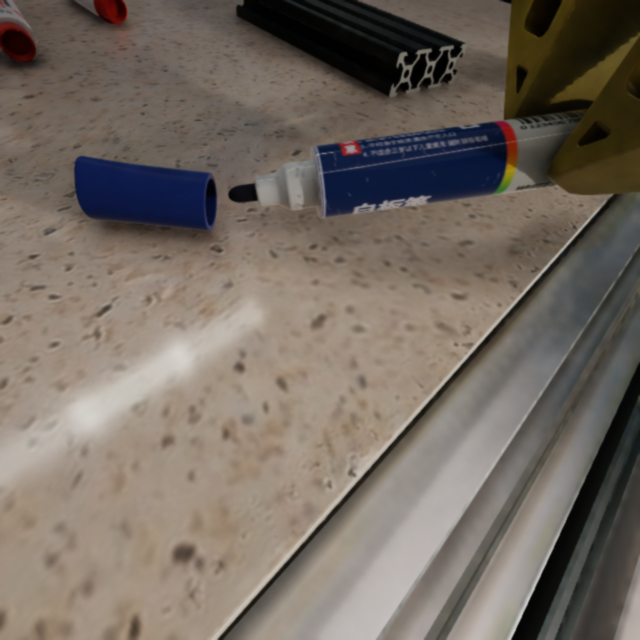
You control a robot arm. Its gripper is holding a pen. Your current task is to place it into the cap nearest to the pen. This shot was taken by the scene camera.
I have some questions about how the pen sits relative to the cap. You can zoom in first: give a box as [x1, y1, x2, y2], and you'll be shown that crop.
[150, 100, 350, 300]
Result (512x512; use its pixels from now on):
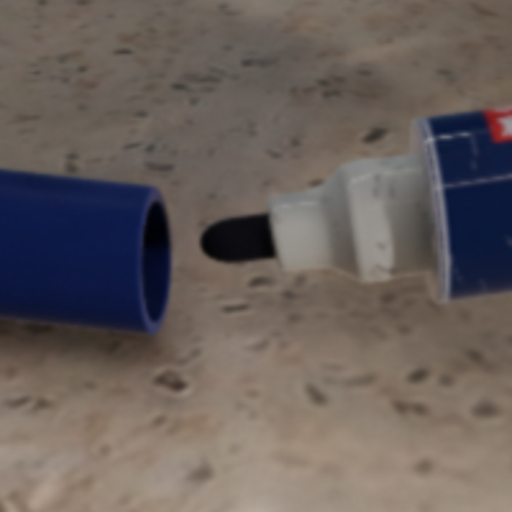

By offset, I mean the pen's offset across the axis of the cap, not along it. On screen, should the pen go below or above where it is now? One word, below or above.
below

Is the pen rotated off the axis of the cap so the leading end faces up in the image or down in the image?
down

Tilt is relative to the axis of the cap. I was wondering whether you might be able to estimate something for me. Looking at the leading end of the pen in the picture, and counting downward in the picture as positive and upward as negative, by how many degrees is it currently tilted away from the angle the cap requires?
+13°

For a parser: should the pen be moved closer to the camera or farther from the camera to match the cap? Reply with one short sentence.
It should be moved farther from the camera.

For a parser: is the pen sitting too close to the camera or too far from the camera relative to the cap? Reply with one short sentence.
It is too close to the camera.

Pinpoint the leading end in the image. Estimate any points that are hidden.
(200, 245)

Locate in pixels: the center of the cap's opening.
(156, 262)

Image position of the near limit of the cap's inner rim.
(142, 261)

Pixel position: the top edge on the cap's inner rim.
(157, 201)

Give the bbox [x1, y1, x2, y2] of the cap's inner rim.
[142, 201, 169, 321]

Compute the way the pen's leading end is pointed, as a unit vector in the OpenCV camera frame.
[-0.99, 0.16, -0.07]

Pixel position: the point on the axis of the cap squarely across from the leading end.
(206, 268)

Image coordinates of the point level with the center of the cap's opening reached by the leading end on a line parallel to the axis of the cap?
(148, 239)

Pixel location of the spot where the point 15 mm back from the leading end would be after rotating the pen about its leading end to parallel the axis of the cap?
(343, 260)

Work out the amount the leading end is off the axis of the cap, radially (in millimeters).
4
